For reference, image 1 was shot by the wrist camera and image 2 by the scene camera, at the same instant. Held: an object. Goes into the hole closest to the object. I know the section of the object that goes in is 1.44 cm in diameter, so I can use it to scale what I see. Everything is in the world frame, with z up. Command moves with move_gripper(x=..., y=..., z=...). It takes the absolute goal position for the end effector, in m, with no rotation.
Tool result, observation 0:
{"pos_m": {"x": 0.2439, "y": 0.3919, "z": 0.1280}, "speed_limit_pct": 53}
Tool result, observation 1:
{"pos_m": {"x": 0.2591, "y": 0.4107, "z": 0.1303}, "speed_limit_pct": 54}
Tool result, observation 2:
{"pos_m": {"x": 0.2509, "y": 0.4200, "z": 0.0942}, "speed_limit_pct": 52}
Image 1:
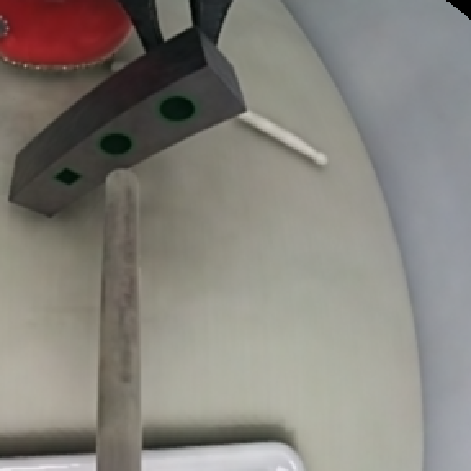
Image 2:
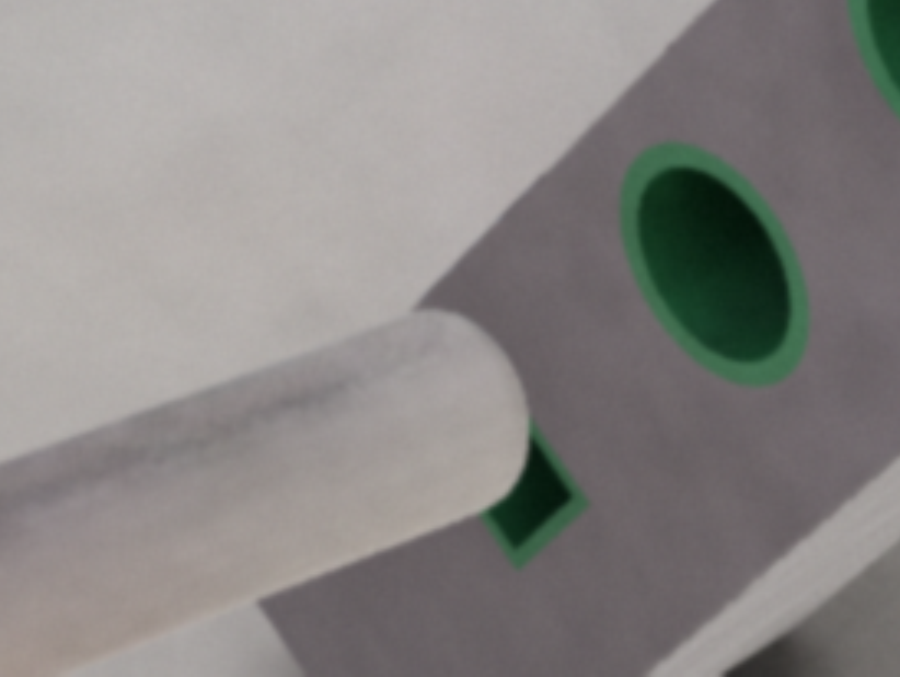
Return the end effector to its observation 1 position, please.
move_gripper(x=0.2591, y=0.4107, z=0.1303)
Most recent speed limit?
52%
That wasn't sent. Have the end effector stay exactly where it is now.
move_gripper(x=0.2509, y=0.4200, z=0.0942)
